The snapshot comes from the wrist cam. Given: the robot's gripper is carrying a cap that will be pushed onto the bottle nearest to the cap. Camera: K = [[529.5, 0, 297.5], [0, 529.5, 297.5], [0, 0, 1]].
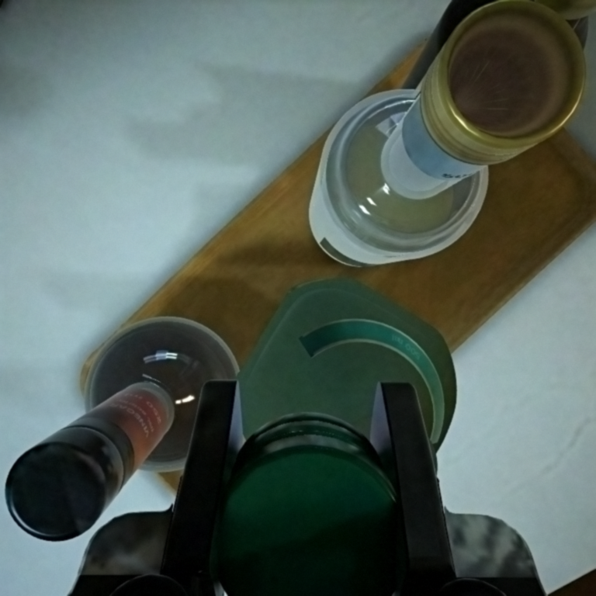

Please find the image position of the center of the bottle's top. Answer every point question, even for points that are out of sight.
[382, 467]

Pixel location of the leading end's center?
[307, 487]

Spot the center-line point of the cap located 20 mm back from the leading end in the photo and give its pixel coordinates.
[309, 535]

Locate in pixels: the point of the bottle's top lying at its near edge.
[367, 414]

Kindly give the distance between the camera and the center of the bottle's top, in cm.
12.9 cm

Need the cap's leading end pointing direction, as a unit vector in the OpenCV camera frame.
[0.00, -0.03, 1.00]

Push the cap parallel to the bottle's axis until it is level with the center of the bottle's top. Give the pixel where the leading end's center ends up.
[305, 460]

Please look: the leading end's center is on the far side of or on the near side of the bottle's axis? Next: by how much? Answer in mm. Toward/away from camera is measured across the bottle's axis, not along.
Near side, 6.5 mm

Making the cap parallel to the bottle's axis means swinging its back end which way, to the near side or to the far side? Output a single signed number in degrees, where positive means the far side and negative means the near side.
0
